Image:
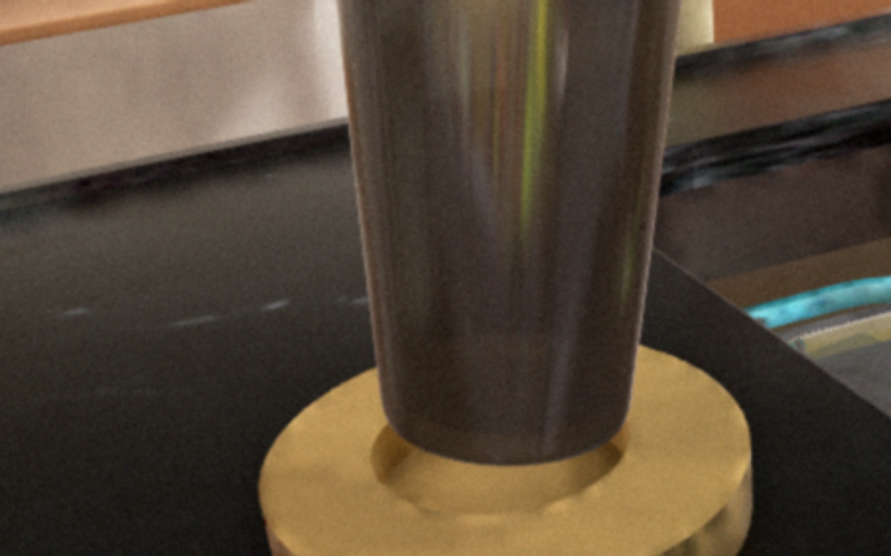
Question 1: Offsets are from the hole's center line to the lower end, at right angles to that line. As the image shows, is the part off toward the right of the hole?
Yes
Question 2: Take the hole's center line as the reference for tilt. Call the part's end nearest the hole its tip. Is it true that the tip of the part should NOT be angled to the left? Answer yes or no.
yes
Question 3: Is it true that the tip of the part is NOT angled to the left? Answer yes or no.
no
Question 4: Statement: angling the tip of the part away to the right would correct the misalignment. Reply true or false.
true
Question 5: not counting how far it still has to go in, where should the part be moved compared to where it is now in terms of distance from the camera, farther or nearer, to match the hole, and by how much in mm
nearer, 5 mm
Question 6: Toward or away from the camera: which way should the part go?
Toward the camera
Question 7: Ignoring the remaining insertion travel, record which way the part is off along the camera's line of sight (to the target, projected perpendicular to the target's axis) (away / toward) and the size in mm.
Away, 5 mm
